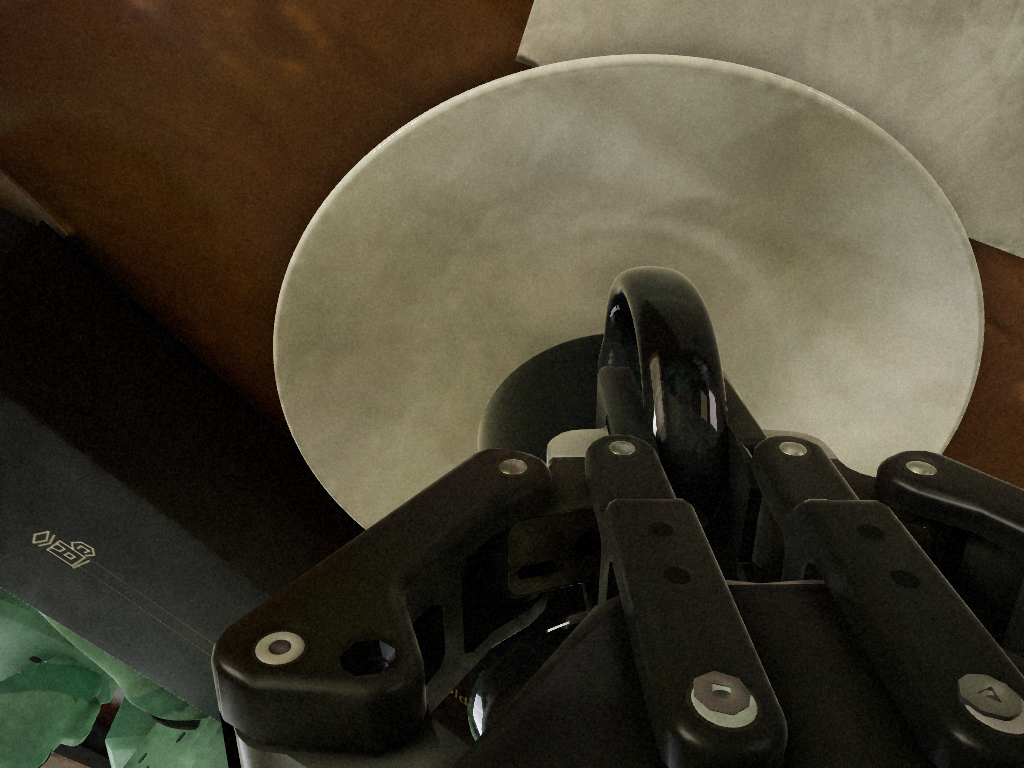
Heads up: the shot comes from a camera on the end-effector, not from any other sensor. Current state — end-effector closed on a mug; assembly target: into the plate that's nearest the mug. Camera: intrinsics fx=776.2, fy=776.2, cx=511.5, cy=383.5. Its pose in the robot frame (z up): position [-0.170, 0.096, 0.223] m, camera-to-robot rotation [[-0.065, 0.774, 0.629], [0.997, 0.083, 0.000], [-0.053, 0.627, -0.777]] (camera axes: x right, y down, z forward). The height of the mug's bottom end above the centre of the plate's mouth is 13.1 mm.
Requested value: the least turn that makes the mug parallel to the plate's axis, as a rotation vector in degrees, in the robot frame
[3, 1, 0]
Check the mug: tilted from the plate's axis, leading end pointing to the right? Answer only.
no
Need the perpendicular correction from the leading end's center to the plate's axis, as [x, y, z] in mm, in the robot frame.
[-0.9, 0.5, 0.0]
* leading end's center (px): (610, 439)
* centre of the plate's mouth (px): (610, 410)
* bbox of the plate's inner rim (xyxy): [282, 70, 968, 607]
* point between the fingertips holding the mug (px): (654, 407)
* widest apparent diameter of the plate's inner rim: 687 px
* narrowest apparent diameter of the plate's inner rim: 532 px
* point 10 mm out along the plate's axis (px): (612, 431)
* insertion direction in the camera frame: [0.05, -0.63, 0.78]
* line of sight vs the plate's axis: 41°
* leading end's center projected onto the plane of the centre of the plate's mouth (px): (608, 412)
